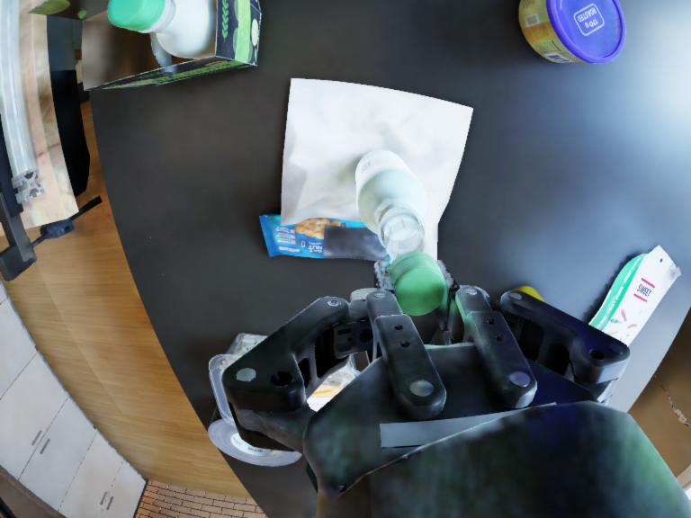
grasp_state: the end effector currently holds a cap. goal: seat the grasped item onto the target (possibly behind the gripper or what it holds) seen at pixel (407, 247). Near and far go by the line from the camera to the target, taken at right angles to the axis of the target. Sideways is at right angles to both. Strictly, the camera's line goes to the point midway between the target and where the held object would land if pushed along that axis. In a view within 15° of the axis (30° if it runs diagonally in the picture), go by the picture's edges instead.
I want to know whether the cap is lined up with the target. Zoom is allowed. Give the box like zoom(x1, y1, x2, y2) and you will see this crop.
zoom(340, 210, 460, 330)
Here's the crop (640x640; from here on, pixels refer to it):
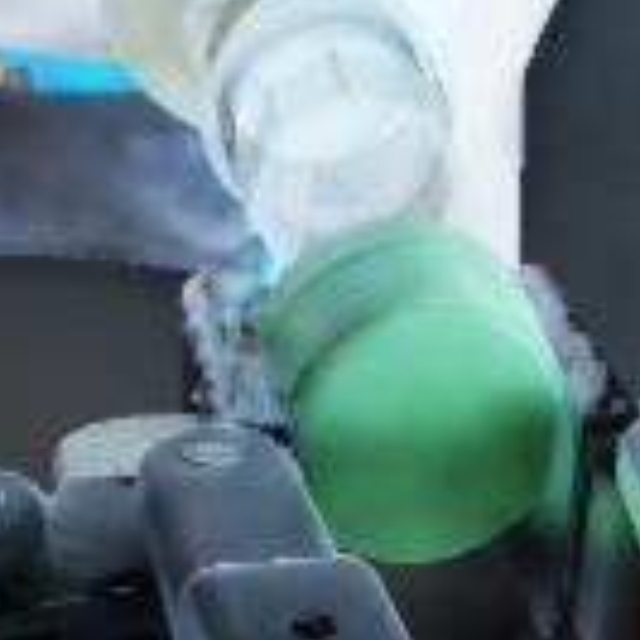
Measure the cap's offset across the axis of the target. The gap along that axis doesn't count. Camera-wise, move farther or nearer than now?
Nearer
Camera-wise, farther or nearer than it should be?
Farther
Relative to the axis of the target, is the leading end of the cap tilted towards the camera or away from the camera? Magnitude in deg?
4 degrees away
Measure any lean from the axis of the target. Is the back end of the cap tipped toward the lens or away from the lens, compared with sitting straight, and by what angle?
Toward the lens, 4°
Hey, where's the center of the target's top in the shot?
(359, 197)
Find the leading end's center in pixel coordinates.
(390, 347)
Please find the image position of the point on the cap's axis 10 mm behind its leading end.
(410, 399)
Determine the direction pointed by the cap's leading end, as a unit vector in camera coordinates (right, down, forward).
[0.01, -0.40, 0.92]
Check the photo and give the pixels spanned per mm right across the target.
11.0
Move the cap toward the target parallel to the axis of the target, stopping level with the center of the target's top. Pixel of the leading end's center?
(379, 313)
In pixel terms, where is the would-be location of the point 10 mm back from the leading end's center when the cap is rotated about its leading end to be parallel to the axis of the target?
(408, 406)
